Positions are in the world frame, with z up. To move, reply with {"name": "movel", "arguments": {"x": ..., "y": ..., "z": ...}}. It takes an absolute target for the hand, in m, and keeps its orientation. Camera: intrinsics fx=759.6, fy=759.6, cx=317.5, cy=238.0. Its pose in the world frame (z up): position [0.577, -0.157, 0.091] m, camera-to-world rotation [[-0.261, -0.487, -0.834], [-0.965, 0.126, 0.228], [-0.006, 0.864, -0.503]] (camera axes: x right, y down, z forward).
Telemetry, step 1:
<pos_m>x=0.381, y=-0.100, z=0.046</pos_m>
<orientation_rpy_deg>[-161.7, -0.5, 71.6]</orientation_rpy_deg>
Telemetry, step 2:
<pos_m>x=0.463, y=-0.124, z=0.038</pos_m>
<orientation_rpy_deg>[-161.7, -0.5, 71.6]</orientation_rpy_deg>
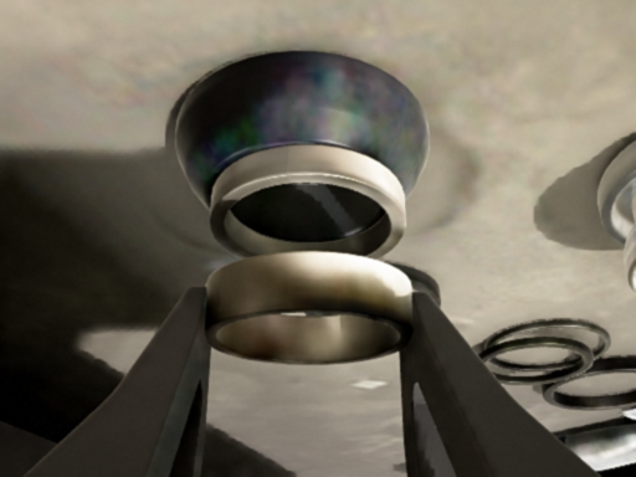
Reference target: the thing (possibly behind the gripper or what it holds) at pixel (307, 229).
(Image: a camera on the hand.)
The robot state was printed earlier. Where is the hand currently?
x=0.463, y=-0.124, z=0.038

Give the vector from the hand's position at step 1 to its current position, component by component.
x=0.082, y=-0.024, z=-0.008
